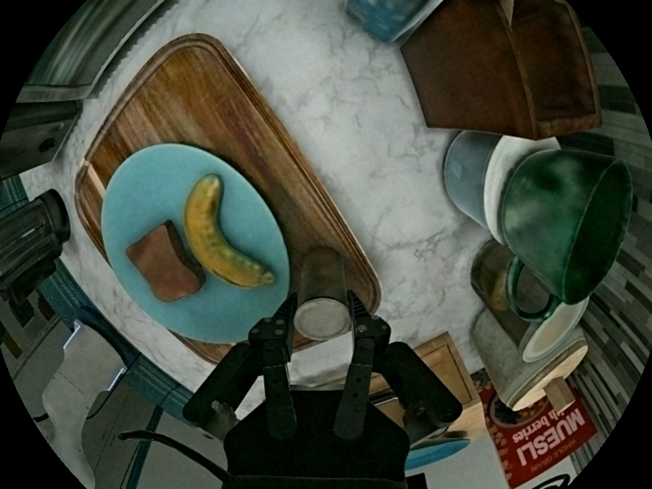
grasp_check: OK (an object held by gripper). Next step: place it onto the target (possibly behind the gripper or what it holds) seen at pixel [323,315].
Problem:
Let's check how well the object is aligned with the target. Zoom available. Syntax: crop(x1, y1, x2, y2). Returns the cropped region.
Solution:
crop(260, 270, 370, 380)
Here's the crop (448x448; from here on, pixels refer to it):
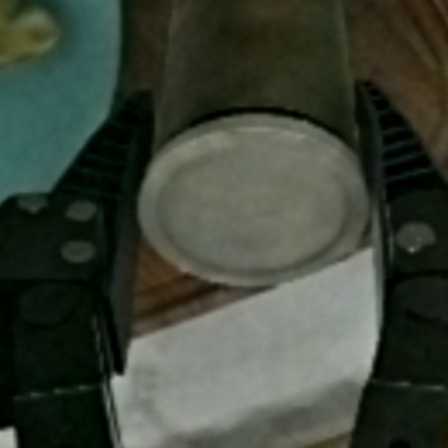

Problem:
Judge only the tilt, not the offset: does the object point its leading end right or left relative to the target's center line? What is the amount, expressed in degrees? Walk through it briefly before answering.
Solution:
Leading end at (254, 196)
10 mm back along its center line: (254, 236)
If it were straight, that would be at (254, 235)
The difference has a component of 0.0 px left
At about 5.66 px/mm, that's 0.0 / 5.66 = 0.0 mm
Its tail end leans asin(0.0 / 10) = 0° that way
So: 0°

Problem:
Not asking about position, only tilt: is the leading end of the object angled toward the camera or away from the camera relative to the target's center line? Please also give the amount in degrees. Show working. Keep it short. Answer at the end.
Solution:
Leading end at (254, 196)
10 mm back along its center line: (254, 236)
If it were straight, that would be at (254, 235)
The difference has a component of 1.3 px away from the camera
At about 3.8 px/mm, that's 1.3 / 3.8 = 0.3 mm
Its tail end leans asin(0.3 / 10) = 2° that way, so its leading end points toward the camera
So: 2° toward
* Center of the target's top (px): (256, 184)
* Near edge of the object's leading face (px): (254, 111)
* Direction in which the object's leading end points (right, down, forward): [-0.01, -0.47, 0.88]
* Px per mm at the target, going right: 5.4
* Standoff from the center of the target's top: 2.8 mm
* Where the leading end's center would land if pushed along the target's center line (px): (254, 186)
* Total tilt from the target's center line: 2°
